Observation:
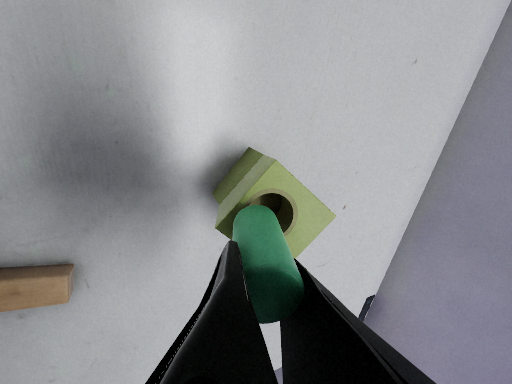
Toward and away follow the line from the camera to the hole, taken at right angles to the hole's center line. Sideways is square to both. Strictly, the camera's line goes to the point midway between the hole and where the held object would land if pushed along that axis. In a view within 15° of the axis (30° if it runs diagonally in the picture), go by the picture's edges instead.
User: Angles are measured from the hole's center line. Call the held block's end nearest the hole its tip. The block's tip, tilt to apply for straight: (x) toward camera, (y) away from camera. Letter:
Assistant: y
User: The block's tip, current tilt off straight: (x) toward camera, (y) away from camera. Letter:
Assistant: x
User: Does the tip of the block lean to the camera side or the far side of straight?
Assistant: It leans to the camera side, by 4°.
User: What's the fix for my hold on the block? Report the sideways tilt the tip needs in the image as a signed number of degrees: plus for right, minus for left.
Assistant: -3°
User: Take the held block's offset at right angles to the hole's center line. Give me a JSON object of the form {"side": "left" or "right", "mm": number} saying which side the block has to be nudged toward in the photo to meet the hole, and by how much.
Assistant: {"side": "right", "mm": 11.7}
